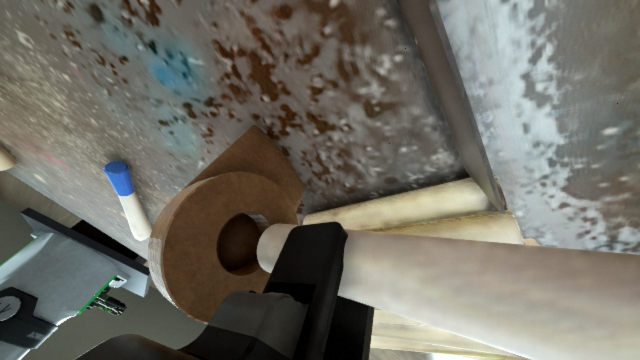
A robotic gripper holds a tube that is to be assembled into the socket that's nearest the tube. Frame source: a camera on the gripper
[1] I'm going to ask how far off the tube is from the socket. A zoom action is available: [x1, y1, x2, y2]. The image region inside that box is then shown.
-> [170, 80, 450, 360]
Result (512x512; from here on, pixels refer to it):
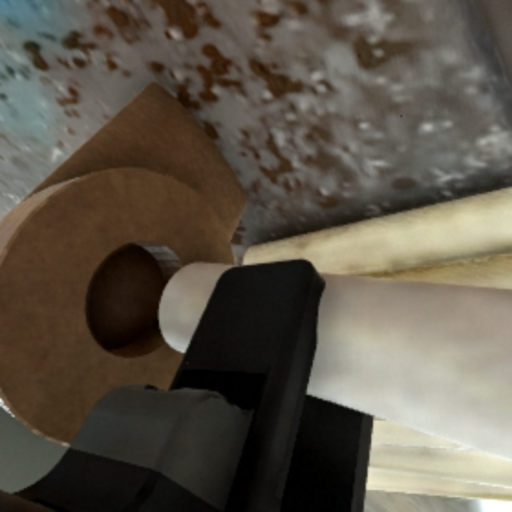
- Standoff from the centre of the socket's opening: 4 mm
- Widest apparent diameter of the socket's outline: 121 px
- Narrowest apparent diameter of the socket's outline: 99 px
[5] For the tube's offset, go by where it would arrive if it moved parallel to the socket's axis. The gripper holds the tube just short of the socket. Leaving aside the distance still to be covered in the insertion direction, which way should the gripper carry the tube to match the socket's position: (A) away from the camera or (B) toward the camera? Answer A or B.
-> B
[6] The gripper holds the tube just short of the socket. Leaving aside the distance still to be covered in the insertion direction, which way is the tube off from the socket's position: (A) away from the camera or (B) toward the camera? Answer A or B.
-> A
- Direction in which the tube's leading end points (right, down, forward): [-0.76, 0.07, 0.65]
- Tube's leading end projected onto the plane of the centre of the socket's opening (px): [185, 304]
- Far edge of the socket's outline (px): [187, 303]
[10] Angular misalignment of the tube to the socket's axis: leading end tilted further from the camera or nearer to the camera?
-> Nearer
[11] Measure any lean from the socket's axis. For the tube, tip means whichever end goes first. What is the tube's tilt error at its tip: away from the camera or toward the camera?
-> The tip is off by 2° toward the camera.
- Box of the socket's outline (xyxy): [85, 240, 188, 357]
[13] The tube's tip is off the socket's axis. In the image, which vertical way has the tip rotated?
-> Up
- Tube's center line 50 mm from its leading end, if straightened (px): [371, 329]
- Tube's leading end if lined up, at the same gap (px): [151, 298]
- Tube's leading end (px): [195, 306]
